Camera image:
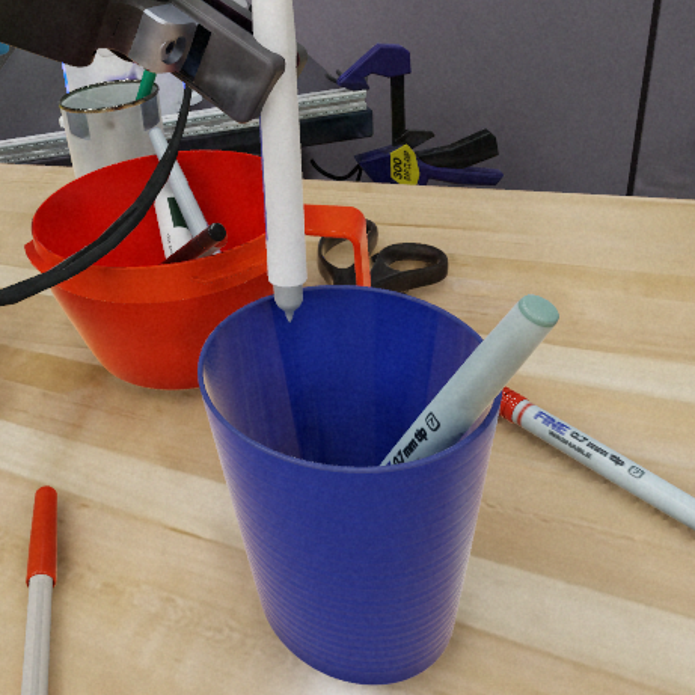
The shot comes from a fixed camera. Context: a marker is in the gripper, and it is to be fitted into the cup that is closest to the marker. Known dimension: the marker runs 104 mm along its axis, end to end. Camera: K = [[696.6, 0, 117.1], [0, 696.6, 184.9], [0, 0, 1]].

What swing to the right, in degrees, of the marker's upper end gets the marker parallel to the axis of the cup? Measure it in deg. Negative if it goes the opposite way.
-1
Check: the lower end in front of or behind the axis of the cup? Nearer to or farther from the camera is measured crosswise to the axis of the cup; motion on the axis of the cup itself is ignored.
Behind
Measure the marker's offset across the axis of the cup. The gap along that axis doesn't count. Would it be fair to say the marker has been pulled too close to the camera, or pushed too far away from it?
pushed
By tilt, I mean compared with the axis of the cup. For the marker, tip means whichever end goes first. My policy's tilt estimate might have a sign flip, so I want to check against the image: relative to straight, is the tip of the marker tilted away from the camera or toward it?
The tip is tilted toward the camera.
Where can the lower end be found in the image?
(289, 321)
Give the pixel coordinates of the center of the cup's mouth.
(339, 360)
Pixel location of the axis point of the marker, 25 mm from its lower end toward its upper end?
(285, 248)
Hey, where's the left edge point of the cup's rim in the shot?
(202, 360)
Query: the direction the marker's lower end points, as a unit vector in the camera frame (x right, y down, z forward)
[0.13, 0.94, 0.31]
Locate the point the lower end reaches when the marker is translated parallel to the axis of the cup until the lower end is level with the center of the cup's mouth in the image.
(289, 321)
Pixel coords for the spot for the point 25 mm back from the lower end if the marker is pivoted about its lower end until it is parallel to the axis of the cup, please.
(284, 251)
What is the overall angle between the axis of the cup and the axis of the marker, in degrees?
5
